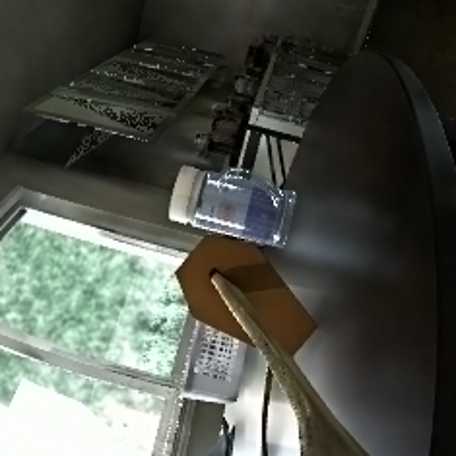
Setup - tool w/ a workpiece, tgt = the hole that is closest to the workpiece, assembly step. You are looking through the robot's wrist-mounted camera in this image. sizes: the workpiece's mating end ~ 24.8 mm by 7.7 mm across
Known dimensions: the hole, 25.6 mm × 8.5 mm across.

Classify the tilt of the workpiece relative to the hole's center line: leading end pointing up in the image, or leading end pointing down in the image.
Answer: up
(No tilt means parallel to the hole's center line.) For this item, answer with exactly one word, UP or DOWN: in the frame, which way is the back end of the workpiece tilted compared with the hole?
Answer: DOWN
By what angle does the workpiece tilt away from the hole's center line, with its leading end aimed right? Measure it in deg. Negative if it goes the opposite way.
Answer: -11
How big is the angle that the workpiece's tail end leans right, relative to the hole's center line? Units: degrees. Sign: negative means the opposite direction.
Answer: +11
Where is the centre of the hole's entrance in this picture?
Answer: [223, 281]
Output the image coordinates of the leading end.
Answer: [224, 283]
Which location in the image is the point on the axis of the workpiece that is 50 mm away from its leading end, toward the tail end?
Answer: [237, 305]
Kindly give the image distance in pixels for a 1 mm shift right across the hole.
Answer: 1.3
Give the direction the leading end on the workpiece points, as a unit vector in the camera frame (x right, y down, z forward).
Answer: [-0.33, -0.14, 0.94]
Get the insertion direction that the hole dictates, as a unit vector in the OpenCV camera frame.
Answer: [-0.14, 0.02, 0.99]
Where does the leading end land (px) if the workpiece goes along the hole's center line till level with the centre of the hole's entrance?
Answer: [224, 282]
